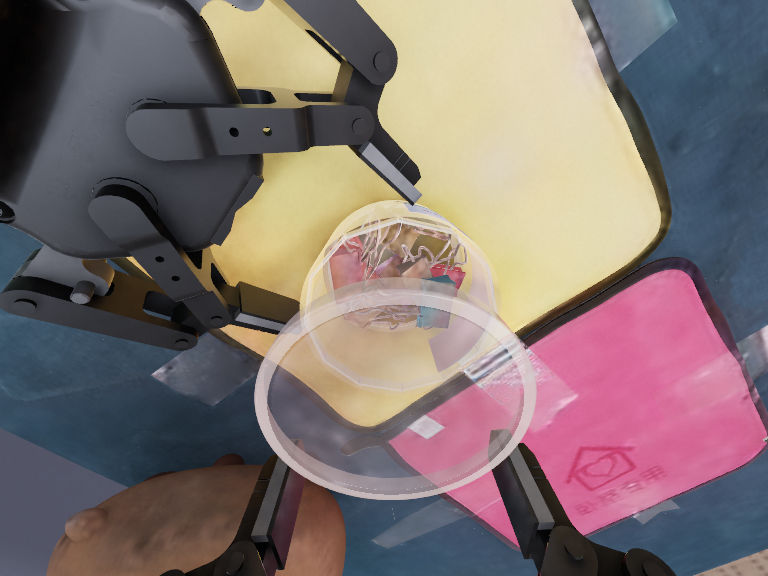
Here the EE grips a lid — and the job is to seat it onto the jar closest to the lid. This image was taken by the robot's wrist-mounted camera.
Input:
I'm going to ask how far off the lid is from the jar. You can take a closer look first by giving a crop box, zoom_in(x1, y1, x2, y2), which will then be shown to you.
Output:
zoom_in(130, 140, 560, 570)
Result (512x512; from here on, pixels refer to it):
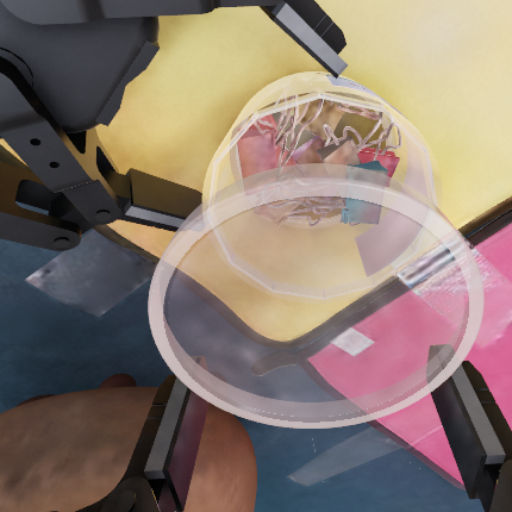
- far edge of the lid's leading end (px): (329, 401)
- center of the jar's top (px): (322, 211)
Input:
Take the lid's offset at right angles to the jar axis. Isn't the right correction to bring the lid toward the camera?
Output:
Yes
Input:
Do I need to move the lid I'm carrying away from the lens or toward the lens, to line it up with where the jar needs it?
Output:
I need to move it toward the lens.
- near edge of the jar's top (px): (309, 97)
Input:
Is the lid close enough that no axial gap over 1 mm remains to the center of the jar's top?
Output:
no
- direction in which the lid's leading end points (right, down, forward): [-0.01, -0.41, 0.91]
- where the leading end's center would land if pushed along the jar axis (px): (309, 245)
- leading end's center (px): (315, 305)
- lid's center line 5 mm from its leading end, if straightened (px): (316, 317)
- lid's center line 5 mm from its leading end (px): (315, 317)
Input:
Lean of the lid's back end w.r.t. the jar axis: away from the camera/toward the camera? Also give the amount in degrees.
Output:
0°
